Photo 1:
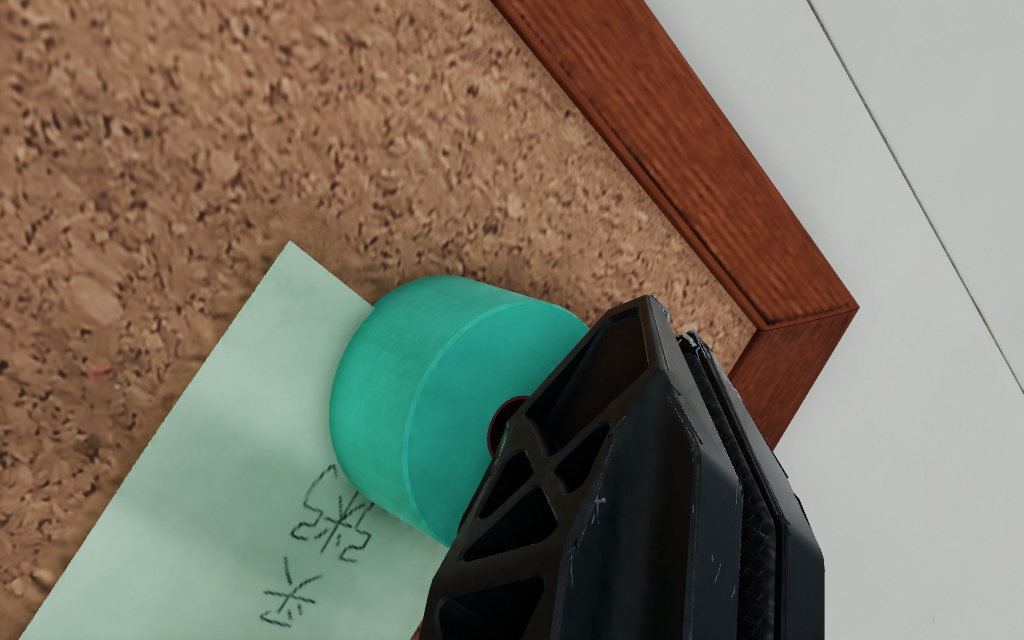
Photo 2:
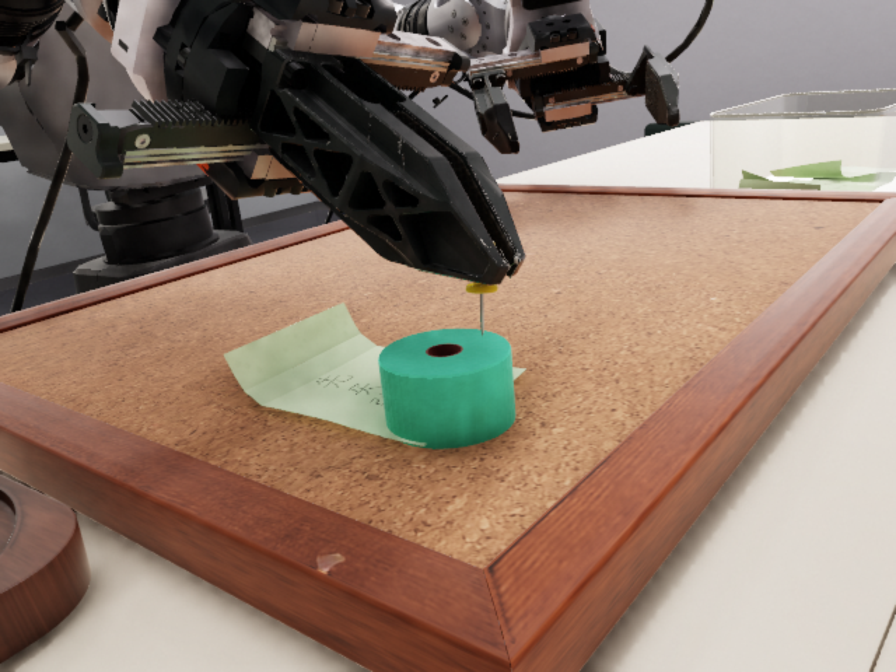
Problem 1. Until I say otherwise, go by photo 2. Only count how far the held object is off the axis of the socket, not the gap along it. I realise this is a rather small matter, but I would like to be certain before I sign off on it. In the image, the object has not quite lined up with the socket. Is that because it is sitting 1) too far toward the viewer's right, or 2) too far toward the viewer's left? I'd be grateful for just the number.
1

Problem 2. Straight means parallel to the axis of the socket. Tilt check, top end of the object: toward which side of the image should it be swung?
Left

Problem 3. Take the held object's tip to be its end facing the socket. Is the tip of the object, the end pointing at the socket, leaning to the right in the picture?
No

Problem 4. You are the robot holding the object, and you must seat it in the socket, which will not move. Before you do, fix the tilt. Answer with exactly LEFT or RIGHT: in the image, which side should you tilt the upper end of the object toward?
LEFT

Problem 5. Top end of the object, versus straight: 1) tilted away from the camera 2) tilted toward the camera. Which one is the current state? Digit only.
1

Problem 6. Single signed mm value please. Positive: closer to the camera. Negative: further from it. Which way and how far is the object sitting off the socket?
1.7

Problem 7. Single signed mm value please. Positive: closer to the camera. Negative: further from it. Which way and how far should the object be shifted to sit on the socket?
-1.7
